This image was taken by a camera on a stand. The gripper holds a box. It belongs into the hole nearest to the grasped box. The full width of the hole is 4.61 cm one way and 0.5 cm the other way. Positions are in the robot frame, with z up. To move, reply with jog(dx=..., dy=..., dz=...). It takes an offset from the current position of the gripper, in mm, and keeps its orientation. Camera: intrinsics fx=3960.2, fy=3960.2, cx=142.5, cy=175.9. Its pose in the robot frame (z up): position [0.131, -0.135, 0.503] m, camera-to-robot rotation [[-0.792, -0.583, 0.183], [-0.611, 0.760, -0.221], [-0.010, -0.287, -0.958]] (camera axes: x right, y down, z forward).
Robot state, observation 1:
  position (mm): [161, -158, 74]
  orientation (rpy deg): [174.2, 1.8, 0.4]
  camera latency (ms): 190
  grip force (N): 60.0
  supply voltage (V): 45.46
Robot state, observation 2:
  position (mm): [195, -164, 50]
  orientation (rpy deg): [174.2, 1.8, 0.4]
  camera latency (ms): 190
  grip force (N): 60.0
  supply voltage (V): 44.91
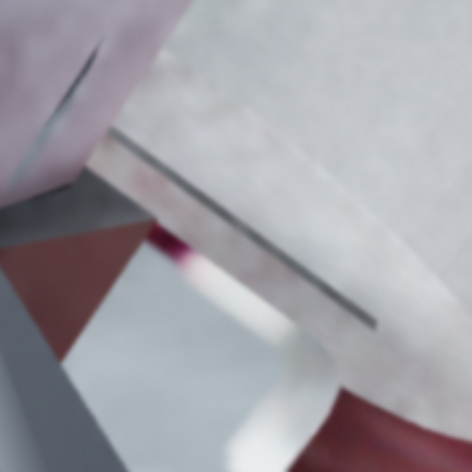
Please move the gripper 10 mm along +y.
jog(dx=0, dy=10, dz=0)

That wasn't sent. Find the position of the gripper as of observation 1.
[161, -158, 74]

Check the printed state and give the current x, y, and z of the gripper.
[195, -164, 50]

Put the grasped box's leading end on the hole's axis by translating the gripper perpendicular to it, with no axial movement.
jog(dx=2, dy=0, dz=1)
